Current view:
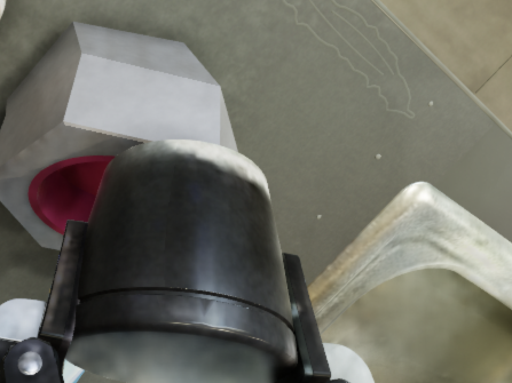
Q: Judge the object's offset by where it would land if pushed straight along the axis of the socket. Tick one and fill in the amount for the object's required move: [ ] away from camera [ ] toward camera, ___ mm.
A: Away from camera, 29.3 mm
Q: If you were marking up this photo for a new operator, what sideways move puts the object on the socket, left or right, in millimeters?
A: Left, 21.4 mm
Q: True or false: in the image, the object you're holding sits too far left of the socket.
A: False
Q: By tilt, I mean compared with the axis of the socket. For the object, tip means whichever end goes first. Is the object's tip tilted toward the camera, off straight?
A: Yes.
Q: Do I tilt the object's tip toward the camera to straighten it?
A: No.
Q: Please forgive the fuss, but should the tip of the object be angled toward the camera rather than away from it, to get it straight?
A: No
